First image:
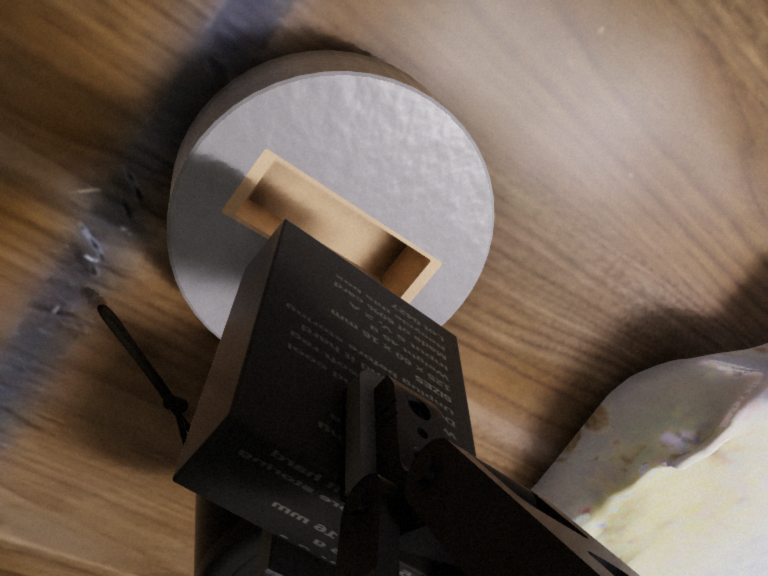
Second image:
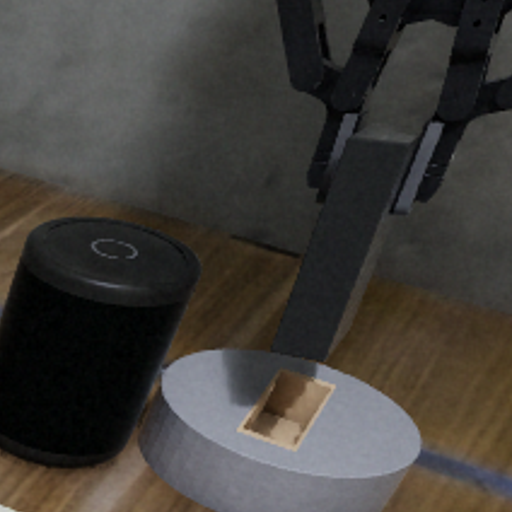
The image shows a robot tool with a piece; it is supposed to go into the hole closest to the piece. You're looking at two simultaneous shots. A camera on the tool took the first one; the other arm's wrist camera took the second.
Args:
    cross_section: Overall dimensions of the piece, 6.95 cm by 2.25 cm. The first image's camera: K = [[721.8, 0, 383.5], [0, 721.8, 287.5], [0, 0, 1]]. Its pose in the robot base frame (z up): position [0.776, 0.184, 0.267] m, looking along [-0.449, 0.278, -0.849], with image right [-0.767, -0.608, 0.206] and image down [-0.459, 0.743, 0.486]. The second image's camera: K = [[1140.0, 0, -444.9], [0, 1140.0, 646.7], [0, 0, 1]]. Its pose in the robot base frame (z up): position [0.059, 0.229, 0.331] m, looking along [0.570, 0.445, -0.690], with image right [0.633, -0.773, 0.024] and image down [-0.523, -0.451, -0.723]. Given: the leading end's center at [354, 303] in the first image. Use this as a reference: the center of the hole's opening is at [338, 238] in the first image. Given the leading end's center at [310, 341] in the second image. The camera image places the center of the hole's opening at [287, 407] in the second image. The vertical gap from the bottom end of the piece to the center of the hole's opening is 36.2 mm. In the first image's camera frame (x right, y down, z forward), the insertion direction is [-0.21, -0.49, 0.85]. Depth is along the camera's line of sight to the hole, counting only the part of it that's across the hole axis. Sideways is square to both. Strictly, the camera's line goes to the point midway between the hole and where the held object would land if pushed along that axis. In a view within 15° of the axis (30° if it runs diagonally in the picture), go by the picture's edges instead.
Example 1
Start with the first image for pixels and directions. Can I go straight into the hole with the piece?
No. Tilt the piece's tail end 11° to the right and 3° away from the viewer, pivoting on its leading end. Move the piece 2.0 mm to the right and 5.6 mm toward the viewer. Then slide it straight in.
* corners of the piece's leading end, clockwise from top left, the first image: [285, 217], [457, 336], [414, 379], [244, 268]
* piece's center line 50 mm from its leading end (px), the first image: [347, 401]
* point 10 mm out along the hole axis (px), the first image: [342, 251]
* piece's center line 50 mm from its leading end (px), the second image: [352, 232]
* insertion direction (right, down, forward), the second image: [-0.02, 0.72, 0.69]
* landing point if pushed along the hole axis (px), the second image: [275, 406]
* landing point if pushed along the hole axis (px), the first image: [337, 253]

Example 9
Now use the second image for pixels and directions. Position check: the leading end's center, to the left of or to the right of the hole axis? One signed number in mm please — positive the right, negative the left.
-5.1

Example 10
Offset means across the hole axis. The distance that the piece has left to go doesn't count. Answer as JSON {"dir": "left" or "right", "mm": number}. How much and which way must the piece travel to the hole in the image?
{"dir": "right", "mm": 5.1}
